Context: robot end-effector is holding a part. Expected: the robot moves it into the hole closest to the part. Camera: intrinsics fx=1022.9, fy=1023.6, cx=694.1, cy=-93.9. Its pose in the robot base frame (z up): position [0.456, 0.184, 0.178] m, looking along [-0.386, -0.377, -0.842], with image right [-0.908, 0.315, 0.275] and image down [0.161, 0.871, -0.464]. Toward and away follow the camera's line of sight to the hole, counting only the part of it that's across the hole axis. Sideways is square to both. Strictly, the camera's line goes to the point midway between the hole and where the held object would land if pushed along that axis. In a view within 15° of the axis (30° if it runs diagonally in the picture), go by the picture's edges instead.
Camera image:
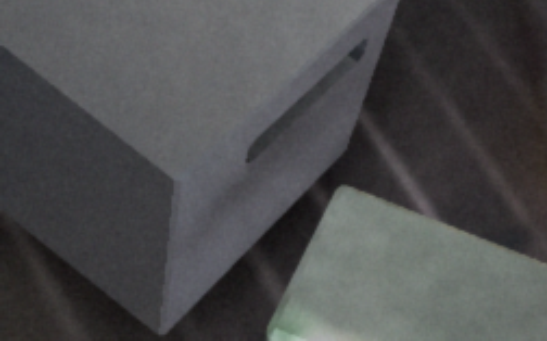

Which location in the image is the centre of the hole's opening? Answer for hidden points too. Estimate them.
x=310, y=98
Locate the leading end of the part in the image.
x=299, y=257
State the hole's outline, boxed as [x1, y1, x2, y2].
[246, 38, 367, 163]
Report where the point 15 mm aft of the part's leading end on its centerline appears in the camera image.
x=414, y=302
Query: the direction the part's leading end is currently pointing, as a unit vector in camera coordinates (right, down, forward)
[-0.93, -0.38, -0.04]
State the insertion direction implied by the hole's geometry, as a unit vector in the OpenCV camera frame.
[-0.81, -0.59, 0.06]
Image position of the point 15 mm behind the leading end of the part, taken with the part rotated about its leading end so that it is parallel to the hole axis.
x=395, y=333
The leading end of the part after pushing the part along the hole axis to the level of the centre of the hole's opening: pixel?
x=219, y=195
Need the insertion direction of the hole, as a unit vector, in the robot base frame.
[0.61, -0.79, 0.00]
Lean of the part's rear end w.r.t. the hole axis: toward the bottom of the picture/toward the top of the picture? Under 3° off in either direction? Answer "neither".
Up
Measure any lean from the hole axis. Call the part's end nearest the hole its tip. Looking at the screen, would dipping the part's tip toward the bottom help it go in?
No
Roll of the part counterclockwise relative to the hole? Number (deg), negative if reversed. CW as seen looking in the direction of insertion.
-1
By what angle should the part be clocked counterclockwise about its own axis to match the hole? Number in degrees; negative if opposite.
+1
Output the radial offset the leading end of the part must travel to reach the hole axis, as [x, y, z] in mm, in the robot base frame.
[-12.2, -9.5, 0.6]
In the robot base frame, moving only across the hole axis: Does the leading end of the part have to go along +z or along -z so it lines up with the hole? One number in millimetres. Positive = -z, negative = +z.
-0.6
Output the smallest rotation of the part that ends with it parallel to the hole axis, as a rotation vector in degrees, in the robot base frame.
[-2, -2, -15]
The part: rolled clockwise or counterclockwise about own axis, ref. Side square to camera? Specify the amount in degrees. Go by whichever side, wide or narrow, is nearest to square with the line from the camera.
Clockwise, 22°
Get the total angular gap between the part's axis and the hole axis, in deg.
15°
